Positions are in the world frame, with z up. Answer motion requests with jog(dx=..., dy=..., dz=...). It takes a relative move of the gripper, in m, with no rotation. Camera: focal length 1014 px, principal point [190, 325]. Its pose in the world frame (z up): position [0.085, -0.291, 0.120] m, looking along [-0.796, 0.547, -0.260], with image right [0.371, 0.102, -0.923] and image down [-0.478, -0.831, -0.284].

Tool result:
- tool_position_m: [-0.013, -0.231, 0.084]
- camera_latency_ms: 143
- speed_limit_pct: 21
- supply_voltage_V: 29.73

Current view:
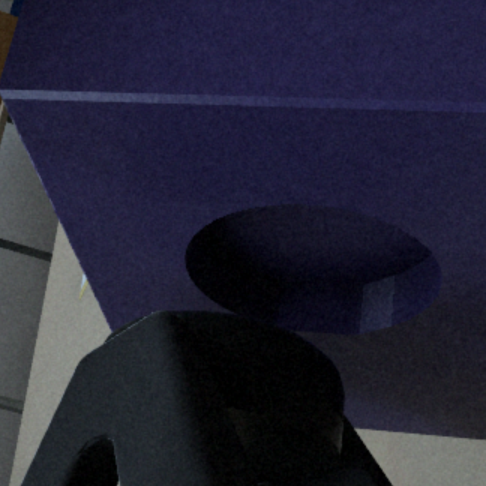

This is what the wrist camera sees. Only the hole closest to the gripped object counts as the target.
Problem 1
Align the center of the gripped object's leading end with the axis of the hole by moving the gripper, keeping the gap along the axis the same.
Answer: jog(dx=0.006, dy=-0.001, dz=-0.008)
